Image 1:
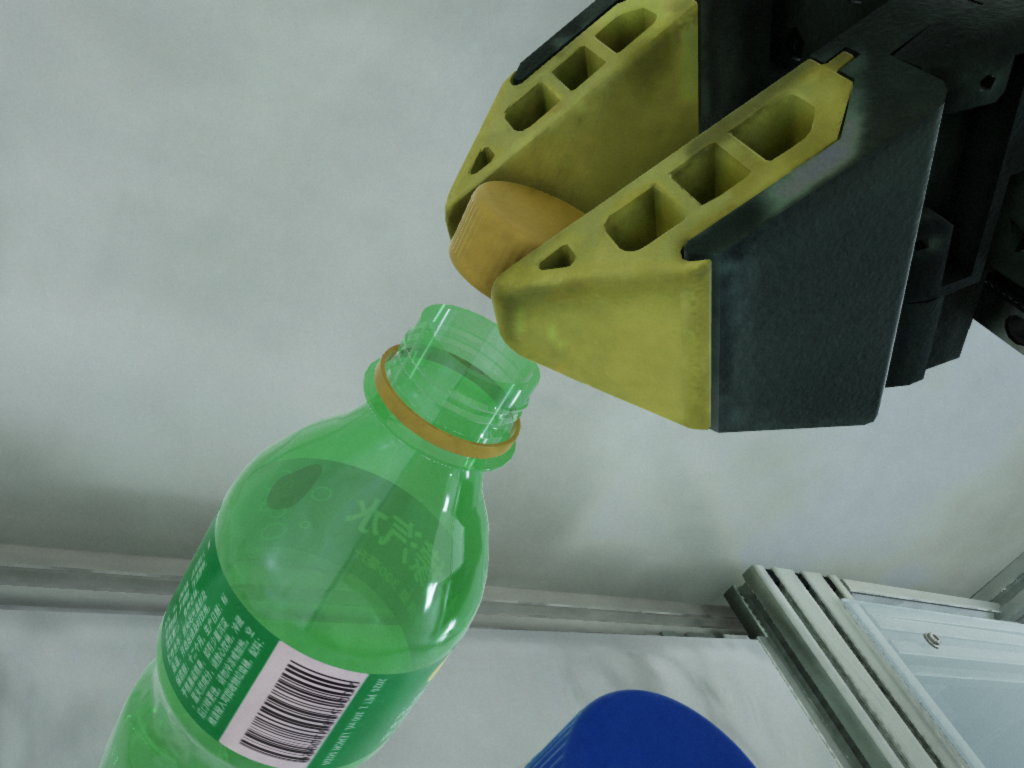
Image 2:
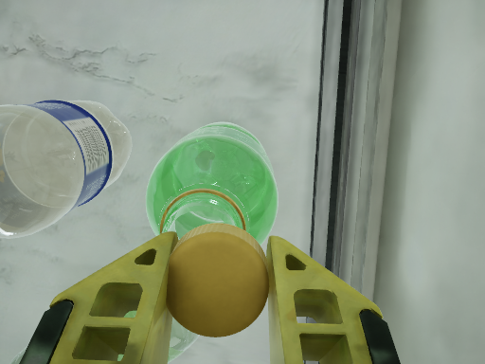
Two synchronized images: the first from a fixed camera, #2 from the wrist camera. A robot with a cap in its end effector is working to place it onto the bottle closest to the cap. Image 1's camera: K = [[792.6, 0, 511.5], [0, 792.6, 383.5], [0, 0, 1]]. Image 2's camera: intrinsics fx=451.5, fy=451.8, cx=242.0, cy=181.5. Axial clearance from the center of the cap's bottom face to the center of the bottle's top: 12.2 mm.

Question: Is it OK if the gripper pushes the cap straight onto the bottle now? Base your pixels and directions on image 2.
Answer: Not yet. Swing the cap's rear end 6 deg away from the camera, pivoting on its leading end. Shift the cap 7.5 mm left and 3.3 mm toward the camera. Then push it straight on.
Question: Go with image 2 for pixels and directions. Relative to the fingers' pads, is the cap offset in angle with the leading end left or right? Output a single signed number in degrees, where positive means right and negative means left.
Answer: 1
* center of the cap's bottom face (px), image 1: [523, 279]
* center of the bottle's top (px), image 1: [482, 345]
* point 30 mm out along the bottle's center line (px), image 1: [567, 206]
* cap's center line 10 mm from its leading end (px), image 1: [546, 232]
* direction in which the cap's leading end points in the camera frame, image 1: [-0.41, 0.77, 0.49]
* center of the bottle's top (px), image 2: [199, 243]
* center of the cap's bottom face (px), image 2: [217, 272]
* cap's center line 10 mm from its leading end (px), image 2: [215, 283]
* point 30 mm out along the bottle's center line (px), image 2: [187, 282]
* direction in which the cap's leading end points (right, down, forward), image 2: [0.00, -0.09, 1.00]
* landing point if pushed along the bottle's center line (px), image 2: [220, 257]
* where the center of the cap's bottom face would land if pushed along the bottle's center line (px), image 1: [491, 330]
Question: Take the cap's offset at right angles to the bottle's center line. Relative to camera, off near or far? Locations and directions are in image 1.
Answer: Far
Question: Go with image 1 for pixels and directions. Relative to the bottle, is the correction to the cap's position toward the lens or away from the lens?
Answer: Toward the lens
